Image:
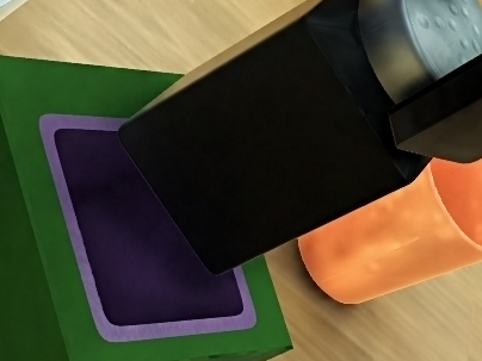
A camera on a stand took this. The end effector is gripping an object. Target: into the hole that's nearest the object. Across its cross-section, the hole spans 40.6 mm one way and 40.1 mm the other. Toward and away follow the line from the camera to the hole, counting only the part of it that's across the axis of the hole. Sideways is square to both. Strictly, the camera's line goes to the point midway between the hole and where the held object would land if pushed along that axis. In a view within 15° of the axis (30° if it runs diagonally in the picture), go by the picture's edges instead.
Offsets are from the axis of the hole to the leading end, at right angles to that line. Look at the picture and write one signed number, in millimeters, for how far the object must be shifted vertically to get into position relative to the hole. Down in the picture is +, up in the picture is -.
+4 mm
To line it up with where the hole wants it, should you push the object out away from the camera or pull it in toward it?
Pull in
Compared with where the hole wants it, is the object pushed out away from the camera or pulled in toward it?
Pushed out
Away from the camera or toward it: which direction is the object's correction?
Toward the camera.
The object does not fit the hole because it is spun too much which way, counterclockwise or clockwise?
counterclockwise
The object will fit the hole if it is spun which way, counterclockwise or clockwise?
clockwise
